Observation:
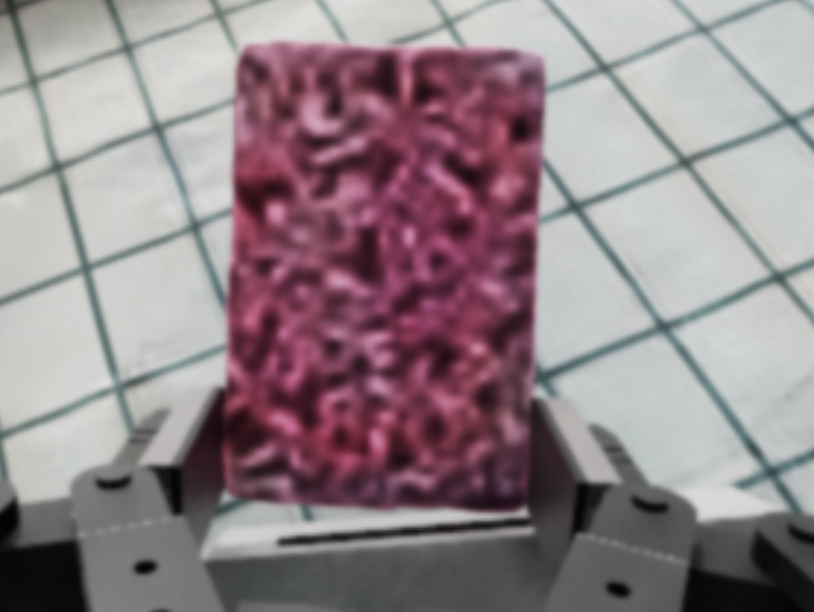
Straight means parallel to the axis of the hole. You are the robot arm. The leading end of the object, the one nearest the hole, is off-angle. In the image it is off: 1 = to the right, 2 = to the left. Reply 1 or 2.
2
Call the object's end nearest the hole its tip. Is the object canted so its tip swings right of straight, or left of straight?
Left
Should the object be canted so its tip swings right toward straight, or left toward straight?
Right
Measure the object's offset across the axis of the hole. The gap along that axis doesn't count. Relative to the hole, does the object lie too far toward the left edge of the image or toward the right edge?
It lies too far toward the left edge.
